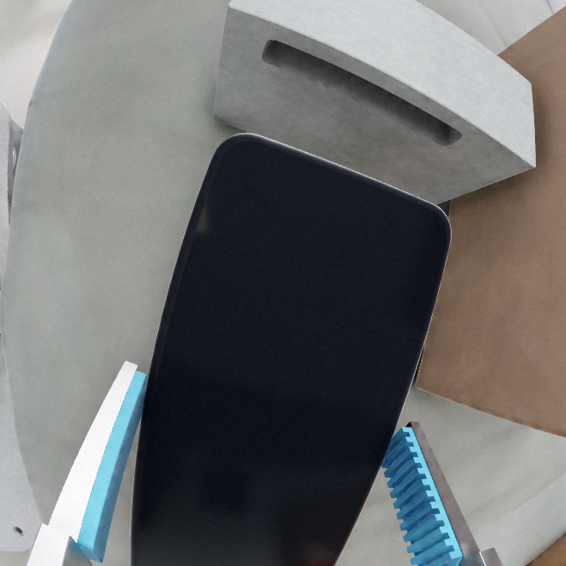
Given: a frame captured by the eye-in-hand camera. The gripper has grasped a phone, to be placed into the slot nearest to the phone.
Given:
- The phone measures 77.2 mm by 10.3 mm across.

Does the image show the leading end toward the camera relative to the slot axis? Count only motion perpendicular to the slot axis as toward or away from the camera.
Yes
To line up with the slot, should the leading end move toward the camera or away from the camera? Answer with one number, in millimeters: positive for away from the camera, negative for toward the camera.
+5
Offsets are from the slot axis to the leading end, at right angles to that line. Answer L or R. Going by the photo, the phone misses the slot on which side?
R
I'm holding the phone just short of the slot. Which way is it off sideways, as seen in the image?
Right.
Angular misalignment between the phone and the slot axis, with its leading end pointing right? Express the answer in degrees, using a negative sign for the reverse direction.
+1
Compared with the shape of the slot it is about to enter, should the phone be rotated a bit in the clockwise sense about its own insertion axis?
Yes
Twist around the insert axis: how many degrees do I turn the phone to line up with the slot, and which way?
2°, clockwise
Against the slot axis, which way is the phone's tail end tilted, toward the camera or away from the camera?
Away
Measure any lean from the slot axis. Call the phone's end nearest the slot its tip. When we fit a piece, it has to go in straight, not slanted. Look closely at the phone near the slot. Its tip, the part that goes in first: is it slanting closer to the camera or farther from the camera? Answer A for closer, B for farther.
A
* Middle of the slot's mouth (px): (367, 94)
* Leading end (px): (348, 172)
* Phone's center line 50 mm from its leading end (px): (300, 336)
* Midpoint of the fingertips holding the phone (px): (277, 425)
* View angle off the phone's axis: 71°
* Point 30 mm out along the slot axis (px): (348, 165)
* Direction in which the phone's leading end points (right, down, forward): [0.28, -0.95, 0.14]
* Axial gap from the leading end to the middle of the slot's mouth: 35 mm
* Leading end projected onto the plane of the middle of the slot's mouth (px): (372, 87)
